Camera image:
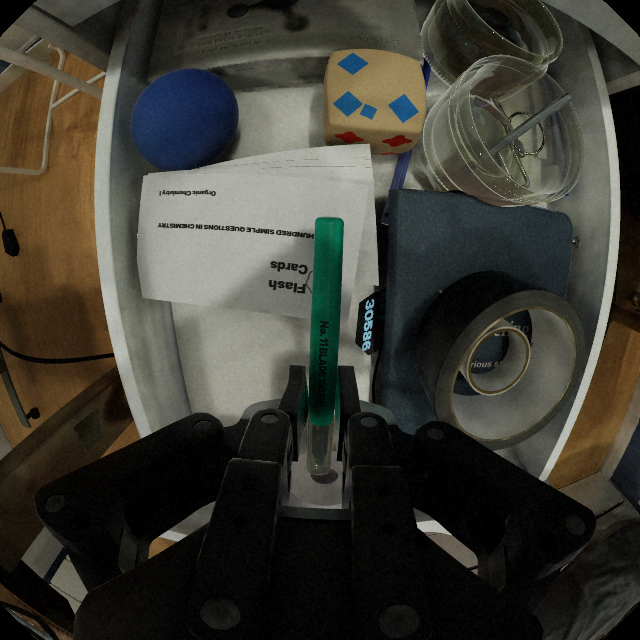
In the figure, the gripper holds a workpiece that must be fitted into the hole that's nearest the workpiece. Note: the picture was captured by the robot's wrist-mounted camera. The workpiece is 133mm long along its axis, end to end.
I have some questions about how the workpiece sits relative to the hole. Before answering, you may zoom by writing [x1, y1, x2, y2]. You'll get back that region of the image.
[250, 390, 380, 520]
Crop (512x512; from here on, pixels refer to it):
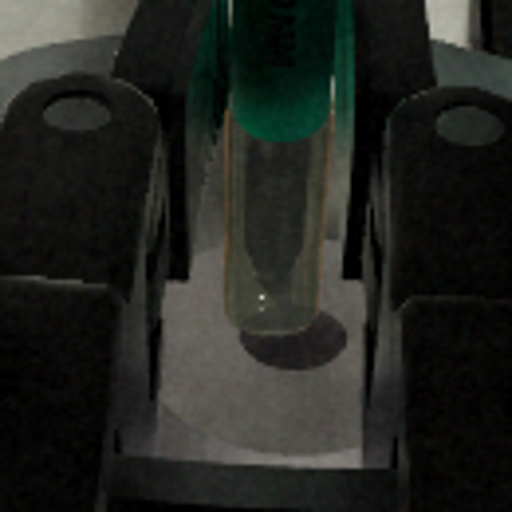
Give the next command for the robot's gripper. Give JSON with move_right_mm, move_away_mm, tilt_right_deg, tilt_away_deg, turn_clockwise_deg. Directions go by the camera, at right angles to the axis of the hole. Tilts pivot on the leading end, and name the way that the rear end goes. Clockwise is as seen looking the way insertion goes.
{"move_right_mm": 3.5, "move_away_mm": 1.6, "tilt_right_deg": 0, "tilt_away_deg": 8, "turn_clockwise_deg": 0}
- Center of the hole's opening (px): [293, 336]
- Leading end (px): [269, 325]
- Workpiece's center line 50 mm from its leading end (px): [282, 75]
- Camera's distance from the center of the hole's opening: 17.7 cm
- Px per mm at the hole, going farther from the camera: 4.8
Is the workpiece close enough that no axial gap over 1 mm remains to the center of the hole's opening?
No
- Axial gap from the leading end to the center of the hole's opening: 3.8 mm
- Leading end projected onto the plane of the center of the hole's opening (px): [268, 342]
